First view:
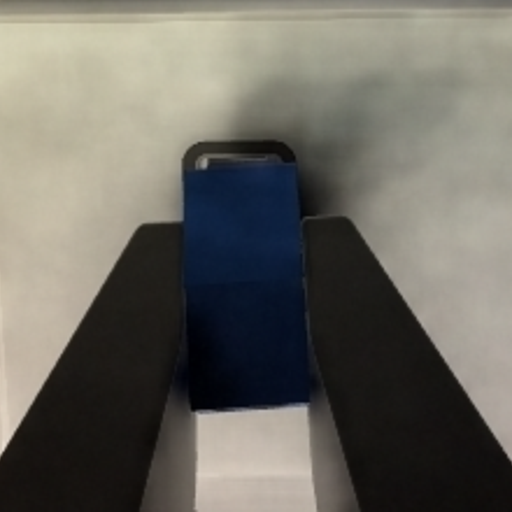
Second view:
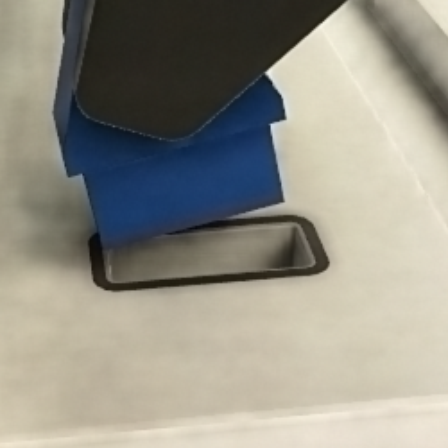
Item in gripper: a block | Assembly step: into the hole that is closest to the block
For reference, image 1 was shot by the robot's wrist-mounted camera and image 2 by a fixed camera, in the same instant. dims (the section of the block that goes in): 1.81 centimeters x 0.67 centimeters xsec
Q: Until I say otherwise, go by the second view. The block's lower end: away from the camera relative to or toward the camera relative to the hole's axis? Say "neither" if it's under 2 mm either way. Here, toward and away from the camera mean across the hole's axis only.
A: neither
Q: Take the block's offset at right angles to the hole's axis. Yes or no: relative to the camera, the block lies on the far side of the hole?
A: Yes
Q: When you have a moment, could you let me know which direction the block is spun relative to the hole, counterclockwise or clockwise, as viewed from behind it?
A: Counterclockwise
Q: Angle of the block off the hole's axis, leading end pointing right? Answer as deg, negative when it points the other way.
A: 10.6
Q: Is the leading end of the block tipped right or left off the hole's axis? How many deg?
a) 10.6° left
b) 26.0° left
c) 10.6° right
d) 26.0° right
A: c
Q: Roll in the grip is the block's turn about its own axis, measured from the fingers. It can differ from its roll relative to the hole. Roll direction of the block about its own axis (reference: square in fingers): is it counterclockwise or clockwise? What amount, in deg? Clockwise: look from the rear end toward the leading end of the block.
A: Counterclockwise, 1.3°
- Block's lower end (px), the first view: (248,255)
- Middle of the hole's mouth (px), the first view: (241,251)
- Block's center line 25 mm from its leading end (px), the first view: (246,341)
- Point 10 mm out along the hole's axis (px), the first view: (238,299)
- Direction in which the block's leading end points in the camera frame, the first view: [-0.01, -0.03, 1.00]
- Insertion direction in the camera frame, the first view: [0.00, -0.21, 0.98]
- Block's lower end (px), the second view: (187,209)
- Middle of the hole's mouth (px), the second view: (206,251)
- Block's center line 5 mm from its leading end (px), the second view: (177,166)
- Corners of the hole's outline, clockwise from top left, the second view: (105,238), (294,223), (311,264), (111,280)
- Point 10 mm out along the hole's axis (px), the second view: (206,163)
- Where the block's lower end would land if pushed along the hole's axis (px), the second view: (188,247)
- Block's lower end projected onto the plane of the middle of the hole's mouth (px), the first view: (249,235)
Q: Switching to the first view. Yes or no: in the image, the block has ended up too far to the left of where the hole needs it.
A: No
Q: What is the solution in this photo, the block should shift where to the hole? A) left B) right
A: A
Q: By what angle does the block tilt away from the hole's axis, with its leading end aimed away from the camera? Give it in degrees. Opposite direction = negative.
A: 10.6
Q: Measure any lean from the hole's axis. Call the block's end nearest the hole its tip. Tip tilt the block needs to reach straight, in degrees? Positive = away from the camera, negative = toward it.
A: -10.6°
